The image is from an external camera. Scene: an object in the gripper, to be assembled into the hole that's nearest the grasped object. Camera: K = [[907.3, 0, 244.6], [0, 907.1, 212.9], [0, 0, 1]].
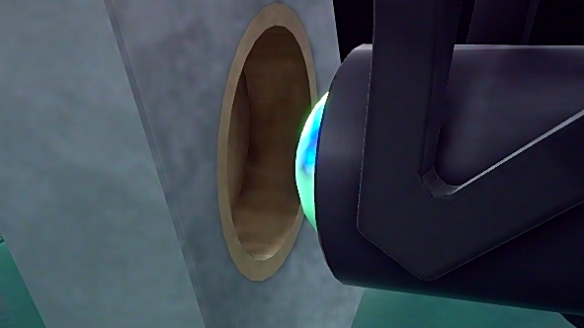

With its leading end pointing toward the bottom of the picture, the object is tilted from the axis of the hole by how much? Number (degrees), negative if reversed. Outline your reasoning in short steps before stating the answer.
Leading end at (305, 162)
20 mm back along its center line: (408, 169)
If it were straight, that would be at (410, 171)
The difference has a component of 1.9 px toward the top of the picture
At about 5.59 px/mm, that's 1.9 / 5.59 = 0.3 mm
Its tail end leans asin(0.3 / 20) = 1° that way, so its leading end points toward the bottom of the picture
Final answer: 1

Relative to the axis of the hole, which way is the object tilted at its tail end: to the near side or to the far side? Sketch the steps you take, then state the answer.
If it were straight, the object would be seen about 72° from end-on
It's seen about 68° from end-on
Its tail end leans 72 - 68 = 4° to the near side, so its leading end points to the far side
Final answer: Near side

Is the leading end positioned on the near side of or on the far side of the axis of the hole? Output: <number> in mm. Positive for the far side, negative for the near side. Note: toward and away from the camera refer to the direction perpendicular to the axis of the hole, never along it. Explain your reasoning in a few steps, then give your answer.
Leading end at (305, 162), hole at (274, 144)
Gap along the axis ≈ 7.2 mm
Pushed straight in, it lands at (269, 159)
Its miss has a component of 3.5 px to the near side
Scale that way ≈ 1.83 px/mm
Offset = 3.5 / 1.83 = 1.9 mm
Final answer: -1.9
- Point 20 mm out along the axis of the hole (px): (375, 152)
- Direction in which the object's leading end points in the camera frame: [-0.89, -0.09, 0.44]
